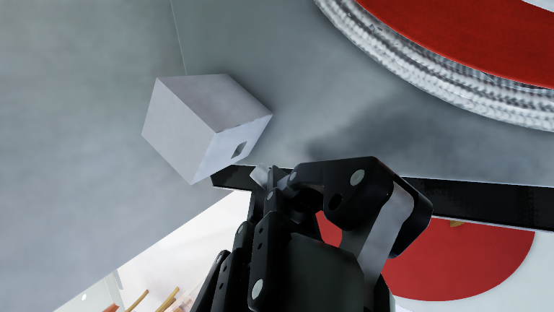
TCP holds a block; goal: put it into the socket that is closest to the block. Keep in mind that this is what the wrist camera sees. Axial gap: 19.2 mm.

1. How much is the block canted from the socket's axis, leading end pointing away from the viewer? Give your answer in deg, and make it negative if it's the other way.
-1
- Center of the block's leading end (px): [255, 168]
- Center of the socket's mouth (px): [239, 149]
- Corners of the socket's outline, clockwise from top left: [238, 144], [248, 140], [239, 154], [230, 159]
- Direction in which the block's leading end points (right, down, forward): [-0.73, -0.67, 0.17]
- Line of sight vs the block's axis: 79°
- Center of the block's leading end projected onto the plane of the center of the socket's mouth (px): [236, 150]
